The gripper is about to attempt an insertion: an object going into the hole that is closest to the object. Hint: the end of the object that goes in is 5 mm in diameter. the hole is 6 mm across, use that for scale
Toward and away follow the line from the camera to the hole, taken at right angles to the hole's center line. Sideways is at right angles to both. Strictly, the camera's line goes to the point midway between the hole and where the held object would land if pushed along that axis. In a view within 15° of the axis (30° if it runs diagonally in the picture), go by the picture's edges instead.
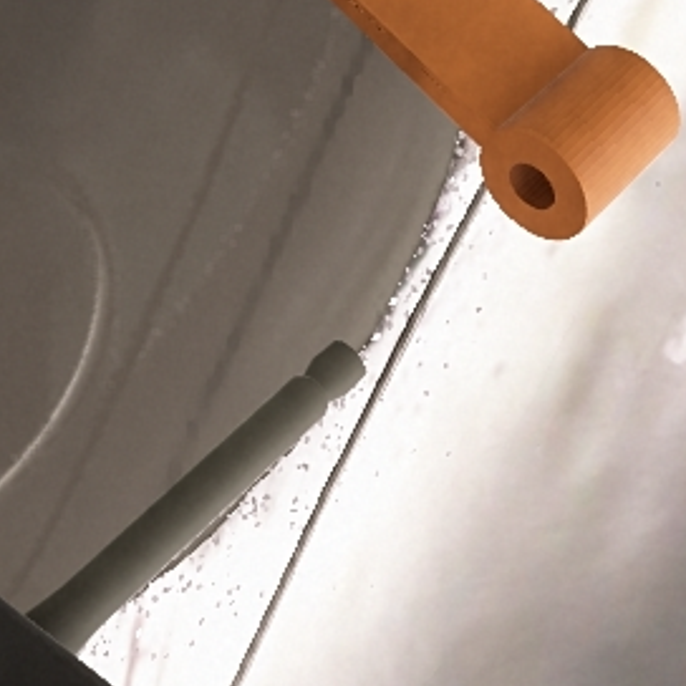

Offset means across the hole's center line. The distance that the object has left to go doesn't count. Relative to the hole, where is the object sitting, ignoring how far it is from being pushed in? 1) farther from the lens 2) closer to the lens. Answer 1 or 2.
1
